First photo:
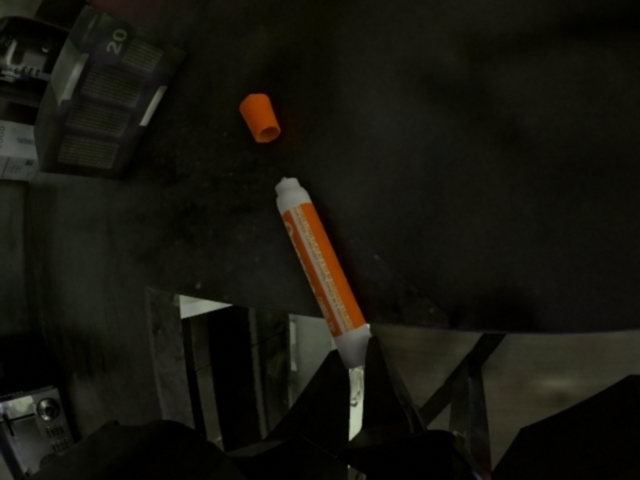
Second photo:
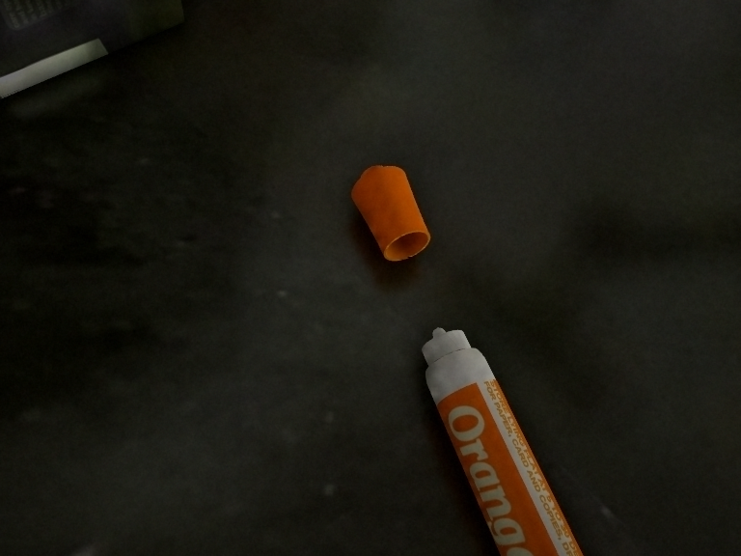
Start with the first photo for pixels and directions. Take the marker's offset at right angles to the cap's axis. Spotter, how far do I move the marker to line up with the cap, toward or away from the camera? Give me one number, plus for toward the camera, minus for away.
+1.9 mm
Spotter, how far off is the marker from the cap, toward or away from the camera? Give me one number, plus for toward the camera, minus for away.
-1.9 mm
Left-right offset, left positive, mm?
1.6 mm
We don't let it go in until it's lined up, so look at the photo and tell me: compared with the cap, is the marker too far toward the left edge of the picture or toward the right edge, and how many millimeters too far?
Toward the left edge, 1.6 mm
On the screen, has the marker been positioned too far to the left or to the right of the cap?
It has been positioned too far to the left.
